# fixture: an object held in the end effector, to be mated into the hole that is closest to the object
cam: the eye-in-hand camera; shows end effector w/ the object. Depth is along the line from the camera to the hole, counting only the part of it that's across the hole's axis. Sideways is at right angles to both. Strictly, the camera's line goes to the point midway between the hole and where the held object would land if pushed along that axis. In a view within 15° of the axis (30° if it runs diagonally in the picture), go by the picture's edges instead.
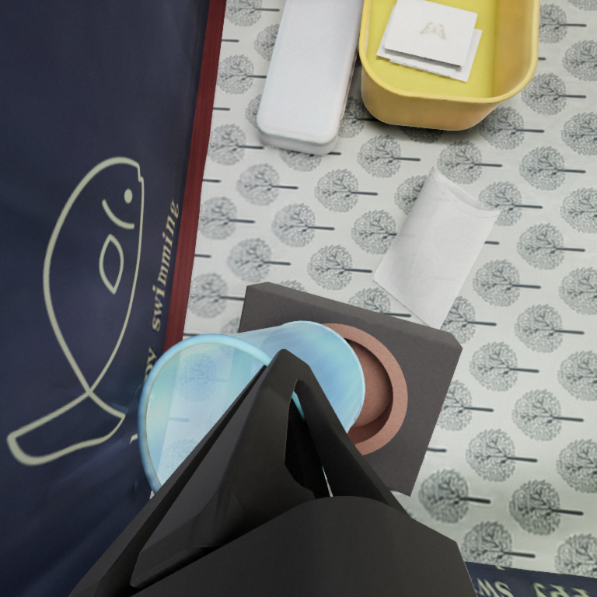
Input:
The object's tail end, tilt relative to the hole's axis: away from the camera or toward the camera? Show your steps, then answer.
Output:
Leading end at (304, 380)
10 mm back along its center line: (299, 384)
If it were straight, that would be at (300, 386)
The difference has a component of 0.7 px toward the camera
At about 1.34 px/mm, that's 0.7 / 1.34 = 0.5 mm
Its tail end leans asin(0.5 / 10) = 3° that way, so its leading end points away from the camera
Answer: Toward
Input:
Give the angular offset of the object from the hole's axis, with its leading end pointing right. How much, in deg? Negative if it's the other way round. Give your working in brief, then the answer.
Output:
Leading end at (304, 380)
10 mm back along its center line: (299, 384)
If it were straight, that would be at (300, 386)
The difference has a component of 2.0 px left
At about 1.5 px/mm, that's 2.0 / 1.5 = 1.3 mm
Its tail end leans asin(1.3 / 10) = 7° that way, so its leading end points right
Answer: 7
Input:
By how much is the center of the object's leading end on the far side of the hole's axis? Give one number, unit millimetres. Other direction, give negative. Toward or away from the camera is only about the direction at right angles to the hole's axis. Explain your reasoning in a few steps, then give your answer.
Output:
Leading end at (304, 380), hole at (333, 391)
Gap along the axis ≈ 24.1 mm
Pushed straight in, it lands at (313, 368)
Its miss has a component of 8.2 px toward the camera
Scale that way ≈ 1.18 px/mm
Offset = 8.2 / 1.18 = 6.9 mm
Answer: -6.9
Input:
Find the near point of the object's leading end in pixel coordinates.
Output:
(333, 330)
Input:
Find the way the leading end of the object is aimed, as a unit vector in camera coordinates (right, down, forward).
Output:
[0.39, -0.02, 0.92]
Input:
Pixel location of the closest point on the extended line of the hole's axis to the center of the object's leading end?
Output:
(327, 406)
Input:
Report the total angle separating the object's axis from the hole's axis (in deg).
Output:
8°
